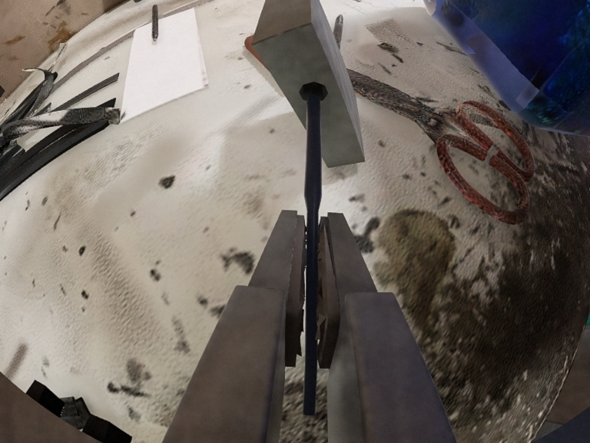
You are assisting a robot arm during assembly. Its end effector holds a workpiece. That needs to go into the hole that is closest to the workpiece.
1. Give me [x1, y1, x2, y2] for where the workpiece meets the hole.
[260, 70, 370, 180]
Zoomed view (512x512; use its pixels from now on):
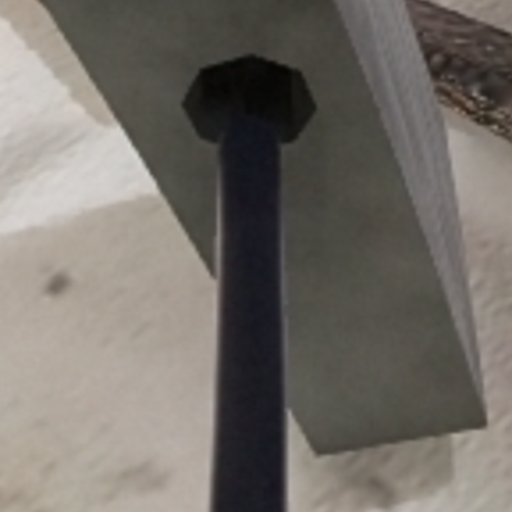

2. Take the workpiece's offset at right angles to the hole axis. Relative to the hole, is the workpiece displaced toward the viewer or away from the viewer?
Away from the viewer

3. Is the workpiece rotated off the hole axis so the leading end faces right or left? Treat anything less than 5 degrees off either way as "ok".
ok

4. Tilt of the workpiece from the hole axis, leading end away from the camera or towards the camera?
away

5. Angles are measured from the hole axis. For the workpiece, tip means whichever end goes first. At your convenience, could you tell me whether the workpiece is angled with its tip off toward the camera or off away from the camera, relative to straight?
Away
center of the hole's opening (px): [249, 105]
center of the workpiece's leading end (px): [249, 139]
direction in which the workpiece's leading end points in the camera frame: [0.04, -0.88, 0.48]
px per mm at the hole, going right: 11.8
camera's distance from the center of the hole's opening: 10.8 cm
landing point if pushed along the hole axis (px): [248, 120]
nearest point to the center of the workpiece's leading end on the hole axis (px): [249, 124]
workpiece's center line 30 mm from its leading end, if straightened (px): [253, 427]
